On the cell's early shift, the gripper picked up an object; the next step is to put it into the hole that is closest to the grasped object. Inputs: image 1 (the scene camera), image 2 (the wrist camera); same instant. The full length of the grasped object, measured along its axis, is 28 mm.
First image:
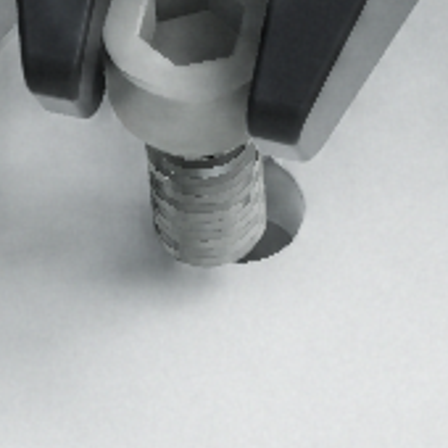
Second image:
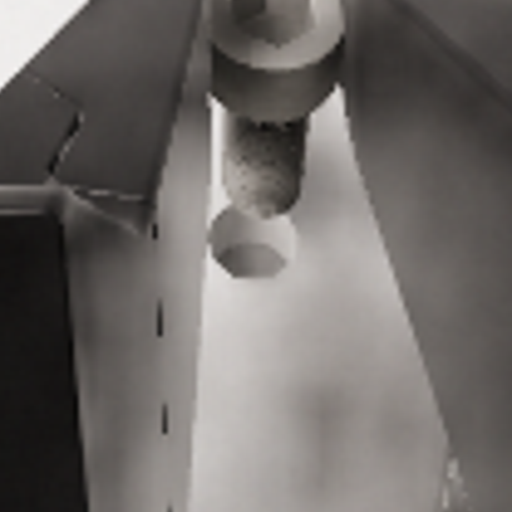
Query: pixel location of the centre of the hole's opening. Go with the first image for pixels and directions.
[242, 207]
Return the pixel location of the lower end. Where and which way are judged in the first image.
[210, 222]
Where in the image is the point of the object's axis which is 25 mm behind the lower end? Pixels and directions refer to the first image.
[194, 44]
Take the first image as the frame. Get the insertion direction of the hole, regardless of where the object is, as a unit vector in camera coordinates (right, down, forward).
[0.05, 0.57, 0.82]
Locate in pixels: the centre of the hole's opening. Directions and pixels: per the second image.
[252, 238]
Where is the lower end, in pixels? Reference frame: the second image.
[261, 183]
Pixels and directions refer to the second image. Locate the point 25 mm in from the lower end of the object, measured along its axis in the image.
[271, 33]
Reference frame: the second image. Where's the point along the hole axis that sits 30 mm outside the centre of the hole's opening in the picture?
[255, 67]
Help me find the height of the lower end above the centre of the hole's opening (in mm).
4.1 mm
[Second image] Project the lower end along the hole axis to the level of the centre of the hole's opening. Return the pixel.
[260, 203]
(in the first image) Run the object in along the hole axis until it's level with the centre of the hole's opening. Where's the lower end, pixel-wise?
[211, 250]
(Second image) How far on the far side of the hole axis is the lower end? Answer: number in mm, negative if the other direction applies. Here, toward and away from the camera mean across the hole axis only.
4.1
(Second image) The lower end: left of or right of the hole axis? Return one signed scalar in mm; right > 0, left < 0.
0.8
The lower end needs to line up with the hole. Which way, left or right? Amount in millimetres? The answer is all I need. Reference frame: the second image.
Left, 0.8 mm
